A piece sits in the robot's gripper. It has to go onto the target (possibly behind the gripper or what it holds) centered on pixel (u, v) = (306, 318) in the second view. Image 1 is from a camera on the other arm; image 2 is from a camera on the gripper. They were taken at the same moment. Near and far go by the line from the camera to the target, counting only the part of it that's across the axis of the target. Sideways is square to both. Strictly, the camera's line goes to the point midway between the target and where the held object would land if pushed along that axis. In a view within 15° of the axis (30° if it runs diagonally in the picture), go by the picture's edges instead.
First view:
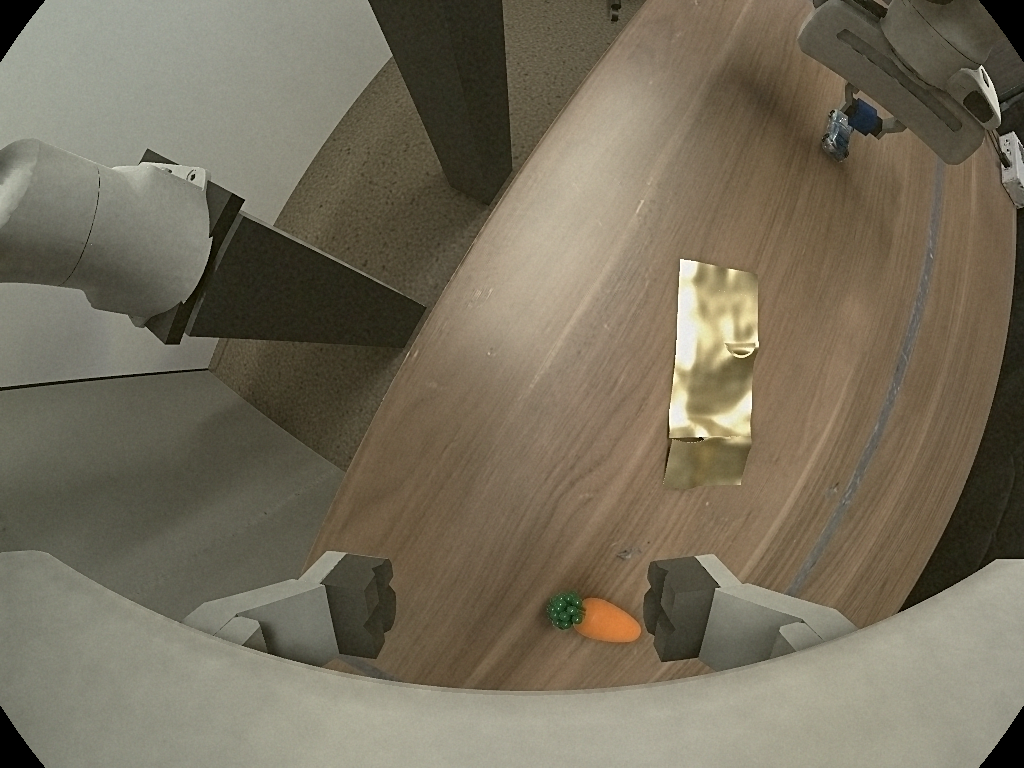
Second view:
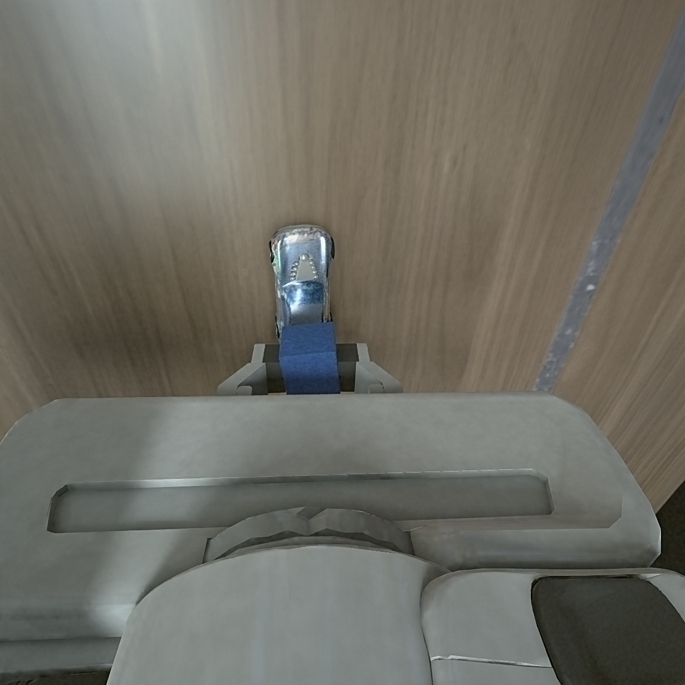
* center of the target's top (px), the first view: (844, 134)
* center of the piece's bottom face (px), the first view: (857, 123)
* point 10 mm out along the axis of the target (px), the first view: (849, 131)
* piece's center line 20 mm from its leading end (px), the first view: (865, 113)
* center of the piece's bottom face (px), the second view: (310, 344)
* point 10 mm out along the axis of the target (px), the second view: (309, 329)
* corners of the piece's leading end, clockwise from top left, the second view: (281, 326), (333, 320), (338, 361), (289, 366)
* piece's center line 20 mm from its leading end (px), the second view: (310, 369)
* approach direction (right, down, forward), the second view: [-0.22, -0.59, 0.78]
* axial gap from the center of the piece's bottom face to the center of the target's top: 25.9 mm
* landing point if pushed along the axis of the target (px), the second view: (303, 316)
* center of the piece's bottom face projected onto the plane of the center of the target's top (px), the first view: (843, 132)
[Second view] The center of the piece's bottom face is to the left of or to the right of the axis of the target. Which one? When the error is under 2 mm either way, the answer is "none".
none
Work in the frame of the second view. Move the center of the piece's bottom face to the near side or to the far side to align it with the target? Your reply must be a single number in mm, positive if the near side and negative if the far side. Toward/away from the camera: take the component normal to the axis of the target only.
-2.4
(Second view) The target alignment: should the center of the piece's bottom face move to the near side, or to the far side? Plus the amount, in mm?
far side, 2.4 mm
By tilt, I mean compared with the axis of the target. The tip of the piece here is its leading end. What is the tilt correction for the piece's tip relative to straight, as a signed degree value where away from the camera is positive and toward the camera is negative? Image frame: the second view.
-3.1°
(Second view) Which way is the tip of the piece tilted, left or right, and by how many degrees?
Right, 8.9 degrees
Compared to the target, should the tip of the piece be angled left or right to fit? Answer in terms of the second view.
Left.
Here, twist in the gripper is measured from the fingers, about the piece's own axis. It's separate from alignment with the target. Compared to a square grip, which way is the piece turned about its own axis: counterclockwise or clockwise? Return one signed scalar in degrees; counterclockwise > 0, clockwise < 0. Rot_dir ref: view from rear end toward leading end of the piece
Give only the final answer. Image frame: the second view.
+6.5
